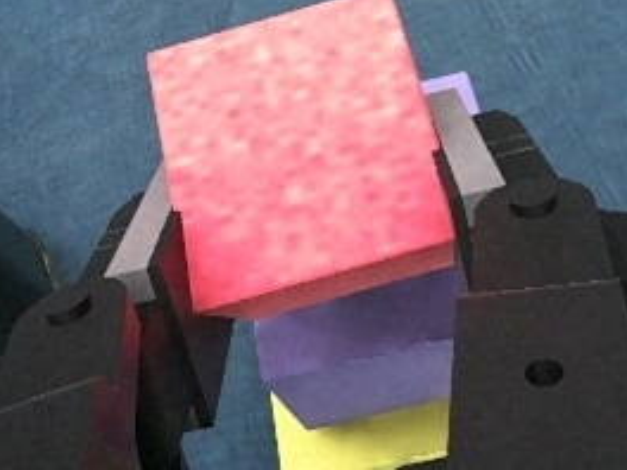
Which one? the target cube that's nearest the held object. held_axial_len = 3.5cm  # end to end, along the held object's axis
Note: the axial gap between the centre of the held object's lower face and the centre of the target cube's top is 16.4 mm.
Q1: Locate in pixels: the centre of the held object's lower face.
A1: (331,185)
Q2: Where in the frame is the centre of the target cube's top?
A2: (374,210)
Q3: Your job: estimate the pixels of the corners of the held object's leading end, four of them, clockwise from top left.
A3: (212,117), (402,62), (463,262), (253,321)
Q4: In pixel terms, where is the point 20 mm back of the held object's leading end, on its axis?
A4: (313,161)
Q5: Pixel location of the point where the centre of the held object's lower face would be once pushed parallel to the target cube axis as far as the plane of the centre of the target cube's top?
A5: (342,222)
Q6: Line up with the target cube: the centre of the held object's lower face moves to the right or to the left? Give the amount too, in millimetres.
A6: 6.2 mm right
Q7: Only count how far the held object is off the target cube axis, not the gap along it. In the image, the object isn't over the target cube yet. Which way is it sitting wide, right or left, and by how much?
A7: Left, 6.2 mm
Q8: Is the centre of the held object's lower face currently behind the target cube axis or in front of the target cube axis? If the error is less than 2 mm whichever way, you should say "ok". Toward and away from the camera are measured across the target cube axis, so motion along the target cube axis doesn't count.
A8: ok
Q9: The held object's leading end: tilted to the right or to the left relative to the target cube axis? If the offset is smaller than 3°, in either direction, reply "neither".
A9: right
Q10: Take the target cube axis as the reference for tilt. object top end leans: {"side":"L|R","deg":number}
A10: {"side":"L","deg":4}
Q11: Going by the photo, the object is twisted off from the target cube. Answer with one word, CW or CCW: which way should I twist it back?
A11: CW
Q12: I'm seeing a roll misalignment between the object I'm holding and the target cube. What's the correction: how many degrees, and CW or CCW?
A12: 2° CW
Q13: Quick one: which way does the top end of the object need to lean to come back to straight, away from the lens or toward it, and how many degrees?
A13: Away from the lens, 13°
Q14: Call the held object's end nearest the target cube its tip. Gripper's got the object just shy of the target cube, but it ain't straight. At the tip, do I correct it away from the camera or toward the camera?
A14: Toward
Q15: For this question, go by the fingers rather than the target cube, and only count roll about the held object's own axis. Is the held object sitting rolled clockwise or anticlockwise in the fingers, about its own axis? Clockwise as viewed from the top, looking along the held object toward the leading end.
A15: anticlockwise
